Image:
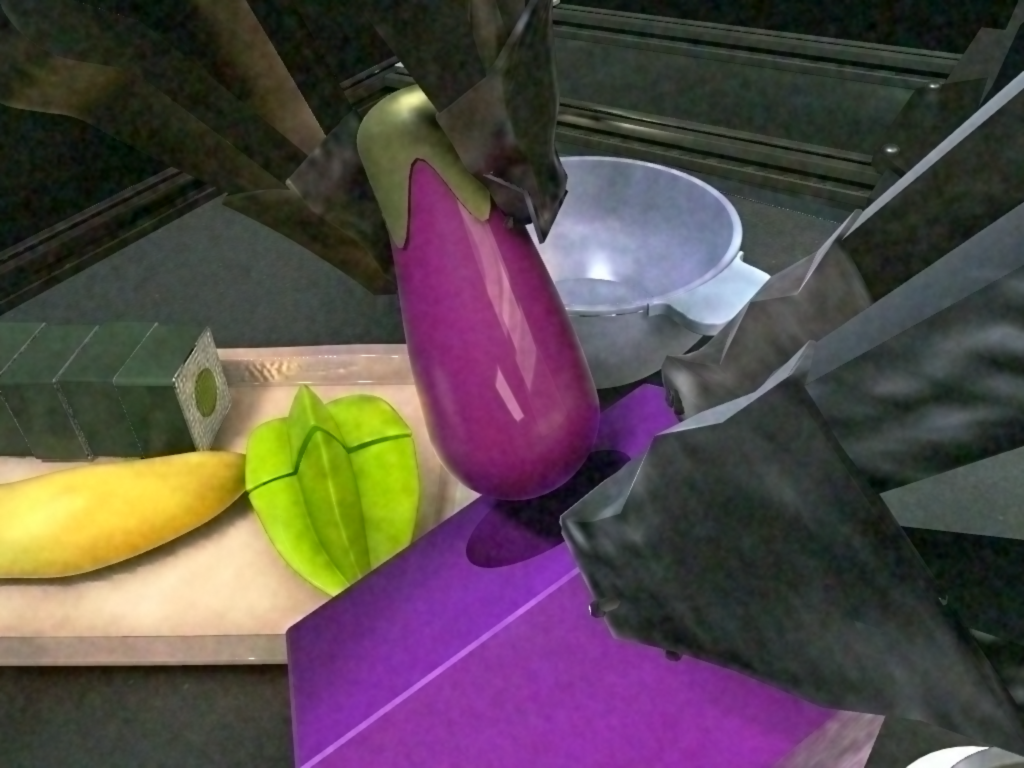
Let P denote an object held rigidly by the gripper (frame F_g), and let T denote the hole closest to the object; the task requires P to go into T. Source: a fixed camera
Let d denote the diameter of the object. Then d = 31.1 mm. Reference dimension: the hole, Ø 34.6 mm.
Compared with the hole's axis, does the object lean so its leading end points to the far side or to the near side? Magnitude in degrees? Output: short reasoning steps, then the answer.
If it were straight, the object would be seen about 69° from end-on
It's seen about 76° from end-on
Its tail end leans 76 - 69 = 7° to the far side, so its leading end points to the near side
Answer: 7 degrees to the near side
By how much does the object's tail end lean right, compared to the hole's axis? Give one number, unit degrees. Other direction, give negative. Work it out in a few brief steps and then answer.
Leading end at (538,493)
50 mm back along its center line: (453,227)
If it were straight, that would be at (391,255)
The difference has a component of 68.5 px right
At about 5.82 px/mm, that's 68.5 / 5.82 = 11.8 mm
Its tail end leans asin(11.8 / 50) = 14° that way, so its leading end points left
Answer: +14
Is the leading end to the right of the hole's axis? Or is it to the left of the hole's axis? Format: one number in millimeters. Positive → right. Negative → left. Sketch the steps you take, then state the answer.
Leading end at (538,493), hole at (547,505)
Gap along the axis ≈ 2.7 mm
Pushed straight in, it lands at (545,505)
Its miss has a component of 2.0 px left
Scale that way ≈ 5.49 px/mm
Offset = 2.0 / 5.49 = 0.4 mm
Answer: -0.4
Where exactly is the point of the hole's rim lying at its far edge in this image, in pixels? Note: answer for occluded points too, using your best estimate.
(530,478)
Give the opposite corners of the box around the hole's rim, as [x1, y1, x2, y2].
[466, 449, 632, 567]
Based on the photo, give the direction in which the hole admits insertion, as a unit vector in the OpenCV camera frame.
[0.50, 0.83, 0.23]
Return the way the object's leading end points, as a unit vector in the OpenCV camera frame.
[0.30, 0.95, 0.11]
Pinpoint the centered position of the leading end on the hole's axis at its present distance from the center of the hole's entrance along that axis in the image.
(540,493)
